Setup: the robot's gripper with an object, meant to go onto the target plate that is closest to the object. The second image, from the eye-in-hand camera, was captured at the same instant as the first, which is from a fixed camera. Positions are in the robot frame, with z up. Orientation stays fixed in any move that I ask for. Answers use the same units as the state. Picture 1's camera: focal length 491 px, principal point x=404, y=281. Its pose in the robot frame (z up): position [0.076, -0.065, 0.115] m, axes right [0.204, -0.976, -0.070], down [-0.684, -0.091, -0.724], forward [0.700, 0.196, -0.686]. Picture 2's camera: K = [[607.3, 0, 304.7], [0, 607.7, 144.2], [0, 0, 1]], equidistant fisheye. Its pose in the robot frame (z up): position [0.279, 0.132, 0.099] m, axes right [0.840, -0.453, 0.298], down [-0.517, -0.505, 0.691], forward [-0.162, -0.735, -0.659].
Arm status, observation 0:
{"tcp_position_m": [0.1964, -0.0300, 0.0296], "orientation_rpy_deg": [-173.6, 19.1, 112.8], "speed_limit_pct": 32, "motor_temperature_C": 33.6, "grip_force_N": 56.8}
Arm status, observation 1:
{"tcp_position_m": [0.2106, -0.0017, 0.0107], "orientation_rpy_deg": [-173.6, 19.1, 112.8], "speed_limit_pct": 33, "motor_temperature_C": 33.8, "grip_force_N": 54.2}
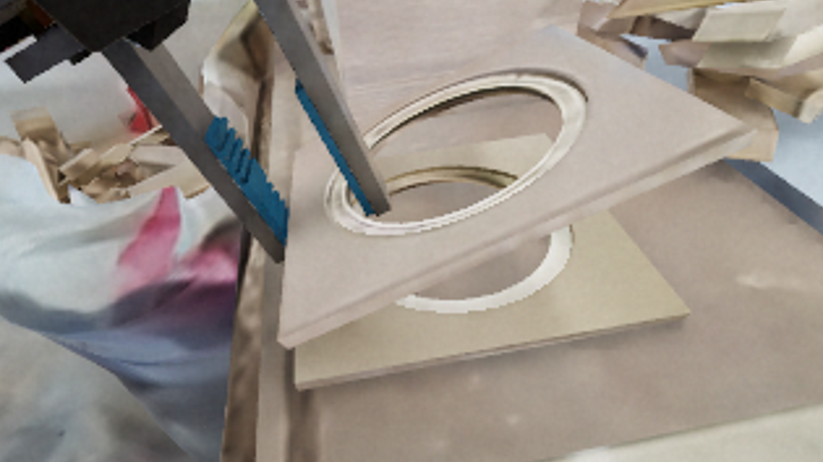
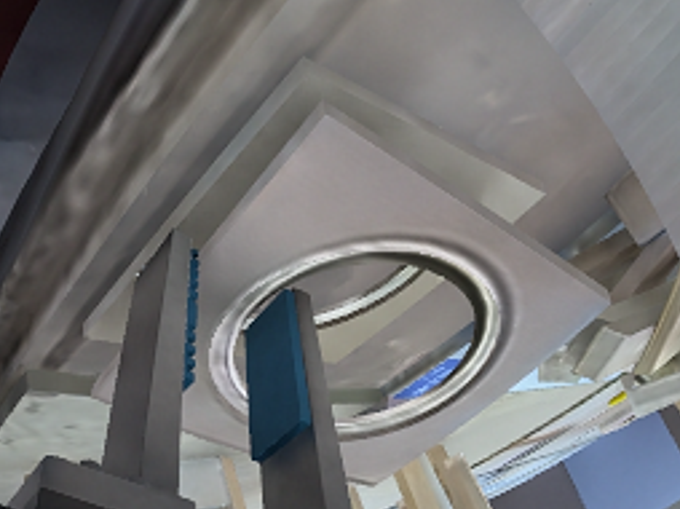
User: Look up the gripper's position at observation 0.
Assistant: [0.1964, -0.0300, 0.0296]
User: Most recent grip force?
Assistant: 54.2 N
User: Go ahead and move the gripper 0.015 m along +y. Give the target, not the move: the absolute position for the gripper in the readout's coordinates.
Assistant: [0.2106, 0.0133, 0.0107]
